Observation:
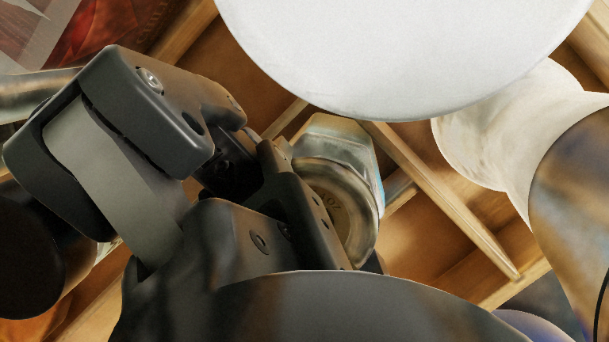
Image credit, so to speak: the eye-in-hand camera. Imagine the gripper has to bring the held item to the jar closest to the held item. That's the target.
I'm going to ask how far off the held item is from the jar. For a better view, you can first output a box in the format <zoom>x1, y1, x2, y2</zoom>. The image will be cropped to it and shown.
<zoom>170, 112, 400, 342</zoom>
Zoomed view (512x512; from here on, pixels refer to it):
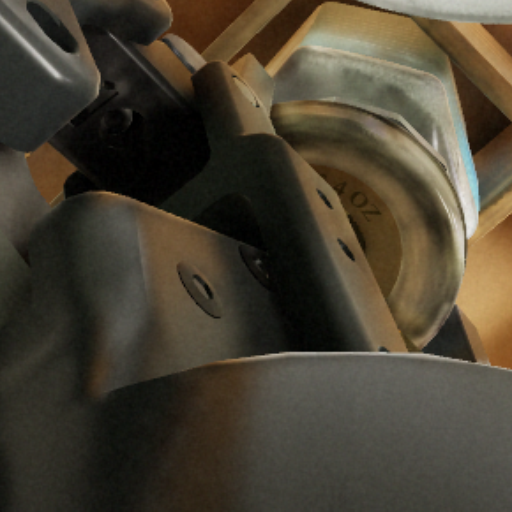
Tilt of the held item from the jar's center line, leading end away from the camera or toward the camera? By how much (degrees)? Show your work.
Leading end at (316,240)
10 mm back along its center line: (309,267)
If it were straight, that would be at (309,264)
The difference has a component of 2.8 px away from the camera
At about 5.76 px/mm, that's 2.8 / 5.76 = 0.5 mm
Its tail end leans asin(0.5 / 10) = 3° that way, so its leading end points toward the camera
Answer: Toward, 3°
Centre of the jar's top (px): (333,223)
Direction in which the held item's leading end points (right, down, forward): [0.13, -0.33, 0.94]
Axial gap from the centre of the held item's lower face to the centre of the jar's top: 8.9 mm
